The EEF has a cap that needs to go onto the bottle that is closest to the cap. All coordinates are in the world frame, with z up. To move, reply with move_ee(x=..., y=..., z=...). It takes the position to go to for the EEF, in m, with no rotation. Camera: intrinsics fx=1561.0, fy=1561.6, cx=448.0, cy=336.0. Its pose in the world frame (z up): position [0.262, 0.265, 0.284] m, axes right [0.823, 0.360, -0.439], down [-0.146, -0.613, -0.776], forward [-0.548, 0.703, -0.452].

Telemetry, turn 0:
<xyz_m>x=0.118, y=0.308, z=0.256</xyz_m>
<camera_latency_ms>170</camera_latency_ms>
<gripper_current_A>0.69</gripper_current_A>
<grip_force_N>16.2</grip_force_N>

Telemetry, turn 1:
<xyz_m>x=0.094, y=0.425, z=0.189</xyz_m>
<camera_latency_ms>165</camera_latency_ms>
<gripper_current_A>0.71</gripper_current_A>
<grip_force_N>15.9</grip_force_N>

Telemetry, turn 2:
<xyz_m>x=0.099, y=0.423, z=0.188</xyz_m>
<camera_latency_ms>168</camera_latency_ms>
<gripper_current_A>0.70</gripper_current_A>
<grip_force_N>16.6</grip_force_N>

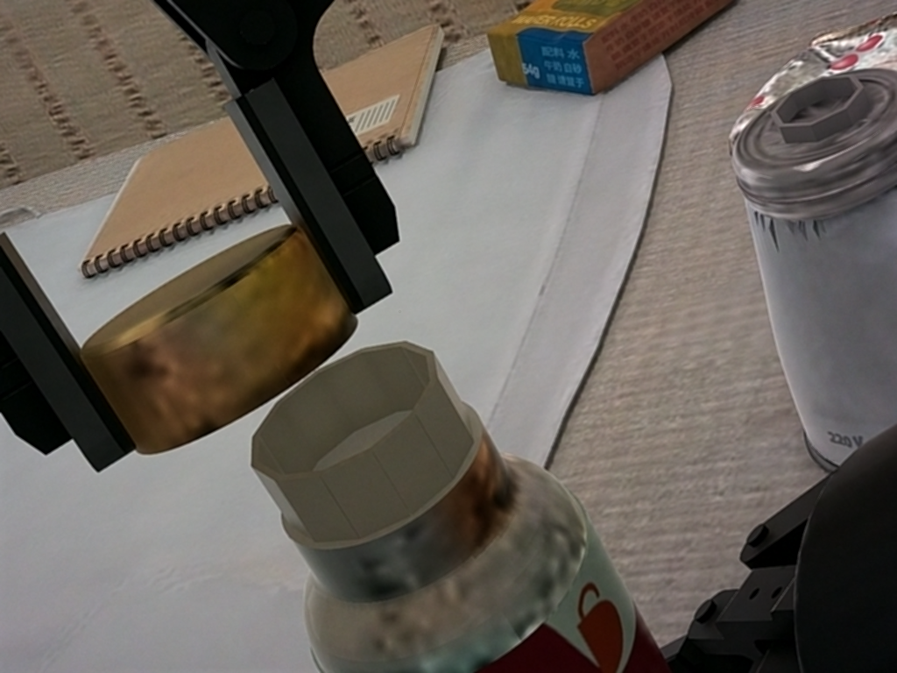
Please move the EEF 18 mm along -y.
move_ee(x=0.099, y=0.405, z=0.188)

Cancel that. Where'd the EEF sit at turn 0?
x=0.118, y=0.308, z=0.256
